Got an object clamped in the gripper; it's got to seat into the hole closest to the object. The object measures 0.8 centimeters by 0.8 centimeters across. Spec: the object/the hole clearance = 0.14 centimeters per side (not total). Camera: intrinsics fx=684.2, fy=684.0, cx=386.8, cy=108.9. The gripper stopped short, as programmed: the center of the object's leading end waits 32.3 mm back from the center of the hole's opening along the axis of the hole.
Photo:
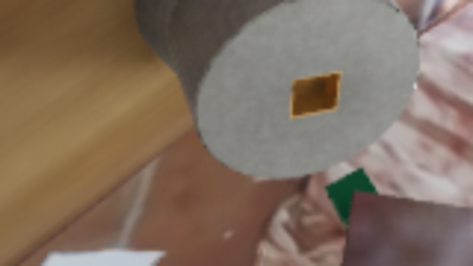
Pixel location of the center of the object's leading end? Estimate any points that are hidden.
[347, 188]
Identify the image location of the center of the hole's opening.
[315, 95]
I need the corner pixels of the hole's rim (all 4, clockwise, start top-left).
[294, 81], [339, 73], [335, 108], [292, 116]
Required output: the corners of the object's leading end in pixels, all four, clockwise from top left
[324, 186], [361, 166], [369, 190], [334, 210]
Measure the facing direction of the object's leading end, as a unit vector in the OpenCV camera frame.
[-0.47, -0.61, 0.64]
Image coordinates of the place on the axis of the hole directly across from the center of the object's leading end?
[371, 197]
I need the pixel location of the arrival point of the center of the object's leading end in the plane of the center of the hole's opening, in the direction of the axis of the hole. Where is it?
[292, 84]
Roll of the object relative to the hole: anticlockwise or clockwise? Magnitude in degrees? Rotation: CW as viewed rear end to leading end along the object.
Hard to tell from this view: somewhere between 2.0 degrees clockwise and 27.0 degrees anticlockwise. I'd look again from closer, or from another side.
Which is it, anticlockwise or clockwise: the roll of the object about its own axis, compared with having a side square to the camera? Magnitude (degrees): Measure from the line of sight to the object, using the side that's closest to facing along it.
Can't tell exactly from this view: somewhere between 16.0 degrees clockwise and 13.0 degrees anticlockwise. I'd look again from closer, or from another side.
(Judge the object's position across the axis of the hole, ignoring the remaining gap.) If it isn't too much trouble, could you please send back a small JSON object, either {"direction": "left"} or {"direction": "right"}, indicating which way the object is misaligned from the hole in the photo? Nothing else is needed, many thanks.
{"direction": "left"}
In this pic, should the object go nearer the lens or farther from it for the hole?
Farther
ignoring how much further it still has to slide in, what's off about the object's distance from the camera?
it's too close
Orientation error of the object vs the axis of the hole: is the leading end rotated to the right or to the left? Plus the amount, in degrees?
Unclear from this view: somewhere between 26.0 degrees left and 2.0 degrees right. I'd look again from closer, or from another side.
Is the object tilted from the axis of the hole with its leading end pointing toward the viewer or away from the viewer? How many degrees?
Hard to tell from this view: probably between 4.0 degrees toward and 24.0 degrees away. I'd look again from closer, or from another side.
